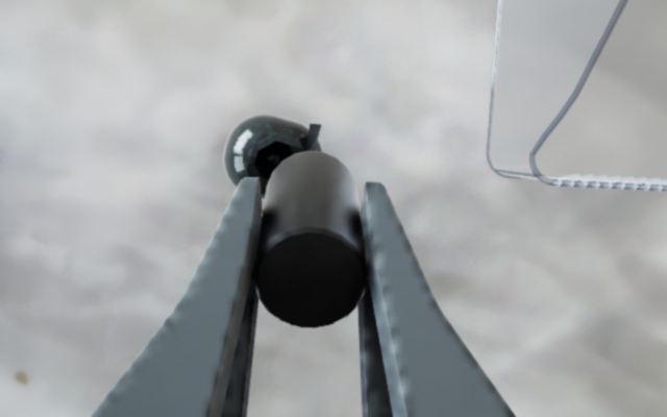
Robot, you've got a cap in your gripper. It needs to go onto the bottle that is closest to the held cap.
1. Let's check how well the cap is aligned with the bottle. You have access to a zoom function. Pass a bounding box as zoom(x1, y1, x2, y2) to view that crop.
zoom(200, 140, 410, 350)
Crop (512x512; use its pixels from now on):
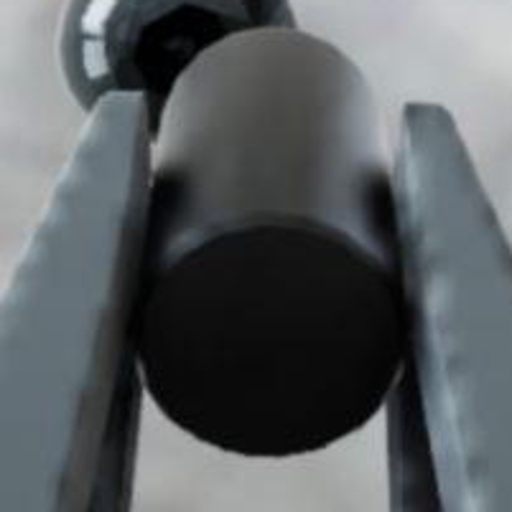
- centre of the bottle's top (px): (193,67)
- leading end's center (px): (272,132)
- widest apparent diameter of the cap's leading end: 219 px
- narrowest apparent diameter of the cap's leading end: 205 px
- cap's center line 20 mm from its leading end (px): (271,211)
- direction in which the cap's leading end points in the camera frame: [-0.03, -0.34, 0.94]
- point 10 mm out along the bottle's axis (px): (196,72)
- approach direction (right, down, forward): [-0.12, -0.11, 0.99]
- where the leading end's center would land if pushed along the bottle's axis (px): (262,120)
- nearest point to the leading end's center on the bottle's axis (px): (197,74)
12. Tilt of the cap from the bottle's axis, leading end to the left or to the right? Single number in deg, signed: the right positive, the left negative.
+4.8
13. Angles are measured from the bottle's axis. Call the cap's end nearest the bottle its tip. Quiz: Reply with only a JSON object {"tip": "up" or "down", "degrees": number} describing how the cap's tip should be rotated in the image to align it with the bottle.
{"tip": "down", "degrees": 13.6}
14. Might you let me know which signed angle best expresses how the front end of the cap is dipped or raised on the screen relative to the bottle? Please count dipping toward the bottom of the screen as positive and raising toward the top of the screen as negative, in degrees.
-13.6°
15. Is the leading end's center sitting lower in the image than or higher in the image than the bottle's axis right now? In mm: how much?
lower, 5.5 mm
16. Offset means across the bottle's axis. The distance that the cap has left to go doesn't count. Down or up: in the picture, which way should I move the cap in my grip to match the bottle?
up
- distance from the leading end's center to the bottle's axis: 8.8 mm
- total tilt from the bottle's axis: 14.4°
